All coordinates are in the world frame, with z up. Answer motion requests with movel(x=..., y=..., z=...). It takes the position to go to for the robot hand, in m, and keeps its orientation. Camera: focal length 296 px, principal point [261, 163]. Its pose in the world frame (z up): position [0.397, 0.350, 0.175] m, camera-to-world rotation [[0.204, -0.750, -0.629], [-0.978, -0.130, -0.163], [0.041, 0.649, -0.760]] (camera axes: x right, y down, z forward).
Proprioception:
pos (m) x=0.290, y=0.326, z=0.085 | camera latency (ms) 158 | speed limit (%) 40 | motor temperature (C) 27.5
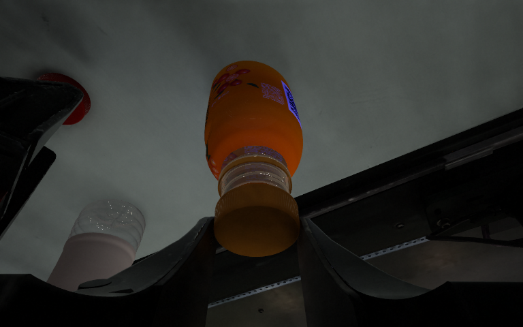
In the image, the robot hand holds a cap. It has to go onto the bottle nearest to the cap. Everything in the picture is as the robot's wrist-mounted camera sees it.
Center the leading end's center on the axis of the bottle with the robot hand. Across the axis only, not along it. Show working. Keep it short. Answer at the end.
Now at x=0.290, y=0.326, z=0.085
Move by x=-0.003, y=0.000, z=0.000
x: 0.290 - 0.003 = 0.287
y: 0.326 + 0.000 = 0.326
z: 0.085 + 0.000 = 0.085
Answer: movel(x=0.287, y=0.326, z=0.085)

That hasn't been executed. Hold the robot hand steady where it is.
movel(x=0.290, y=0.326, z=0.085)

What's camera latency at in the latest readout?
158 ms
